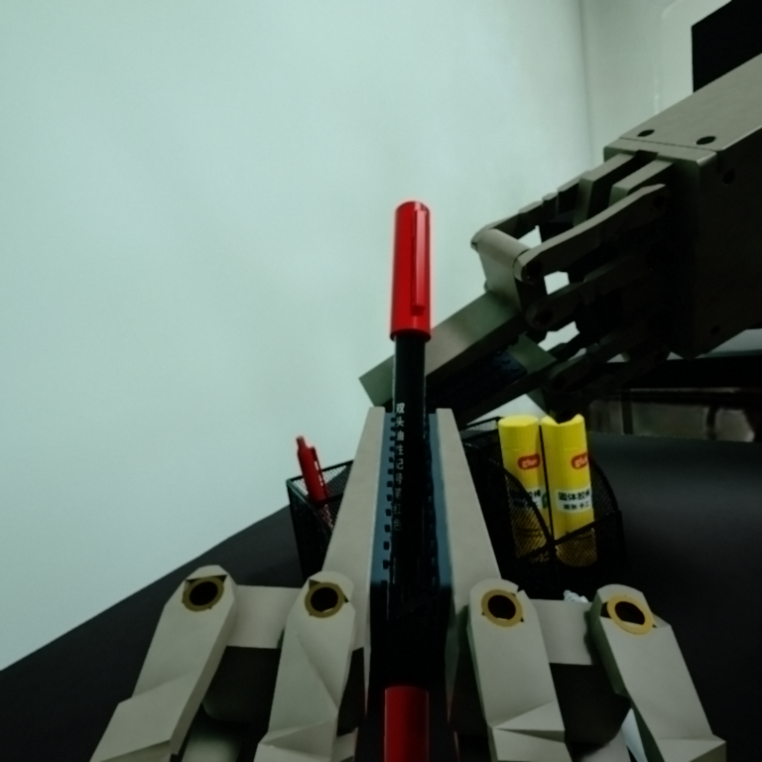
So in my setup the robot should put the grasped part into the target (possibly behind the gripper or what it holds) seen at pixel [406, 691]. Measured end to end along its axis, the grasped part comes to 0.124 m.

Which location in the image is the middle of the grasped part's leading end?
(405, 603)

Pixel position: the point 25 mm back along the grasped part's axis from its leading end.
(407, 504)

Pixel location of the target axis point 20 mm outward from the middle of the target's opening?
(406, 599)

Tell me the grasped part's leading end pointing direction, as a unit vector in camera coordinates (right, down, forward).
[-0.04, 0.94, -0.33]

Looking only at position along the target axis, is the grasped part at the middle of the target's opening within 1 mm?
no

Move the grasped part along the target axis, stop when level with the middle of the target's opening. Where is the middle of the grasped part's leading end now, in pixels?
(404, 694)

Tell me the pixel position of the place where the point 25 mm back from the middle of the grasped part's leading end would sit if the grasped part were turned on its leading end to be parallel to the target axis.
(406, 517)

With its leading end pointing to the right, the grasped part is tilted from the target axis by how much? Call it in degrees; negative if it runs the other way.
-1

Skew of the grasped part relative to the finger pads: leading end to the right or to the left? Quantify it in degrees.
0 degrees

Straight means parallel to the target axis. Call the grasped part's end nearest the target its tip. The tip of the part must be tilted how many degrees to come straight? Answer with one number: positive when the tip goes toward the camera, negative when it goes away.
+28°

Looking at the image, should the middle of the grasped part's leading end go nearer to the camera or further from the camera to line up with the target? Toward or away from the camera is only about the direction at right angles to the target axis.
nearer
